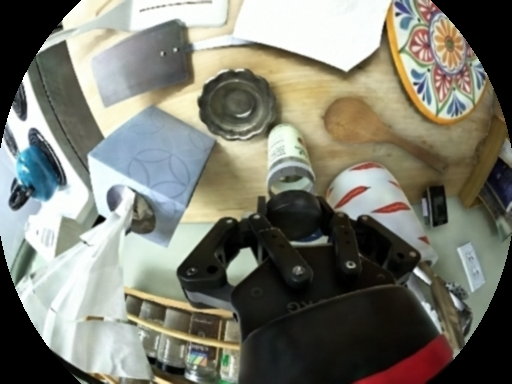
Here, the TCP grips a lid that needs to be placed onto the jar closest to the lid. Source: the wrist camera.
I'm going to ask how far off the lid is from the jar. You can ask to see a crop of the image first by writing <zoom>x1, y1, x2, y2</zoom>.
<zoom>250, 130, 350, 230</zoom>
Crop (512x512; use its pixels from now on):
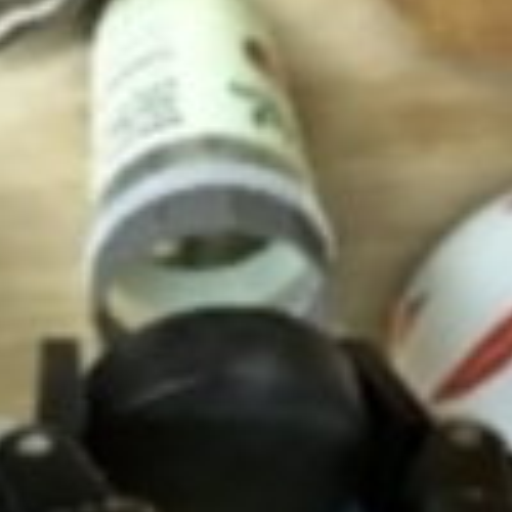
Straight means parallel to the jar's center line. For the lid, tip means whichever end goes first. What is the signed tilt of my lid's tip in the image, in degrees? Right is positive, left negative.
-4.0°
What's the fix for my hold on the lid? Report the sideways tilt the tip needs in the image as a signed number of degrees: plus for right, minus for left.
4.0°
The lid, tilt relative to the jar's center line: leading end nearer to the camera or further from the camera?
Further
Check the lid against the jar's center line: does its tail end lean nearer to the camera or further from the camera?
Nearer
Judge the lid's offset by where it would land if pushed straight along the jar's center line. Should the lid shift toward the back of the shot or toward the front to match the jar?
Toward the front
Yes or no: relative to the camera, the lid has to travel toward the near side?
Yes
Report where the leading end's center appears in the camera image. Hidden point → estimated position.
(213, 418)
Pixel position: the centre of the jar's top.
(216, 322)
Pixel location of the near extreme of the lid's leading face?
(200, 306)
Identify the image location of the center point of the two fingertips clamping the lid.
(201, 379)
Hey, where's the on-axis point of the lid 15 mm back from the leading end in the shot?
(225, 483)
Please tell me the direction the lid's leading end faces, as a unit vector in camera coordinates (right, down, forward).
[0.01, -0.64, 0.77]
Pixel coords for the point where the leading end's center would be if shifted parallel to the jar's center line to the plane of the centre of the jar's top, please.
(207, 356)
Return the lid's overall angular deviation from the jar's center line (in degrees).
6.0 deg
